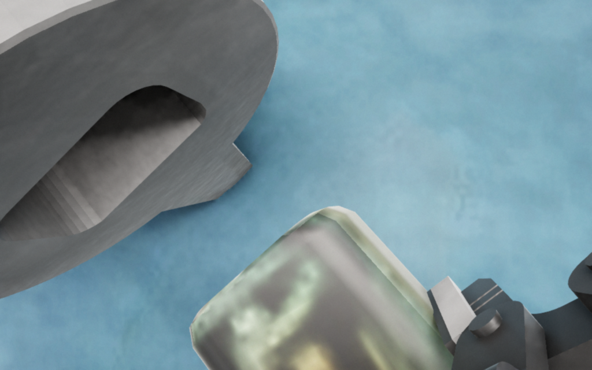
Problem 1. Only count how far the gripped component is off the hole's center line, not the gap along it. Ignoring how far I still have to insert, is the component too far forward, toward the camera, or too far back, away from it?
It's too far back.
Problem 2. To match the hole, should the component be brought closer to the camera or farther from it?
Closer
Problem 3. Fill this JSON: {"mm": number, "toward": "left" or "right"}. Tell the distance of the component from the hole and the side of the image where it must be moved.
{"mm": 15, "toward": "left"}
